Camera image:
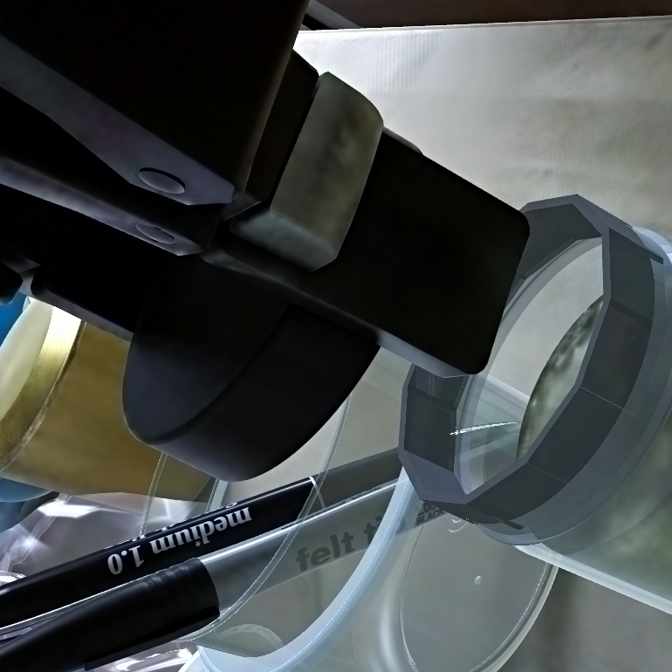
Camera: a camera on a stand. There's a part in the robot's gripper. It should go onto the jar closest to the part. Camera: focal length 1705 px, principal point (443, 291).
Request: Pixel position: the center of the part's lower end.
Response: (311, 307)
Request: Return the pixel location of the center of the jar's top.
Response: (498, 345)
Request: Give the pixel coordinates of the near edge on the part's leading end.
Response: (383, 347)
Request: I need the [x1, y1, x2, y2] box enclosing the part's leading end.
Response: [203, 140, 432, 484]
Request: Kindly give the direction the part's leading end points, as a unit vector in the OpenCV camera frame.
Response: [0.78, 0.46, 0.43]
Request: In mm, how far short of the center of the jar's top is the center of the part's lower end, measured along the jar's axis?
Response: 23.8 mm
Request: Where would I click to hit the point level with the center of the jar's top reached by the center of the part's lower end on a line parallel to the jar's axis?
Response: (453, 379)
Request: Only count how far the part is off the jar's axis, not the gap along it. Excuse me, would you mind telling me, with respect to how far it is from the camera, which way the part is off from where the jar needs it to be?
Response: Too far from the camera
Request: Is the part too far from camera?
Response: Yes
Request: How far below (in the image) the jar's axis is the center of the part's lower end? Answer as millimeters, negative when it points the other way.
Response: 6.9
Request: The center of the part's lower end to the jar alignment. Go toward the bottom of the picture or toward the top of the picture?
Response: up
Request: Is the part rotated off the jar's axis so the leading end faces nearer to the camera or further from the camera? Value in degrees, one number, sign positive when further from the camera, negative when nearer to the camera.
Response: -1.1
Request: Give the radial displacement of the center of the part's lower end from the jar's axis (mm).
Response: 9.9
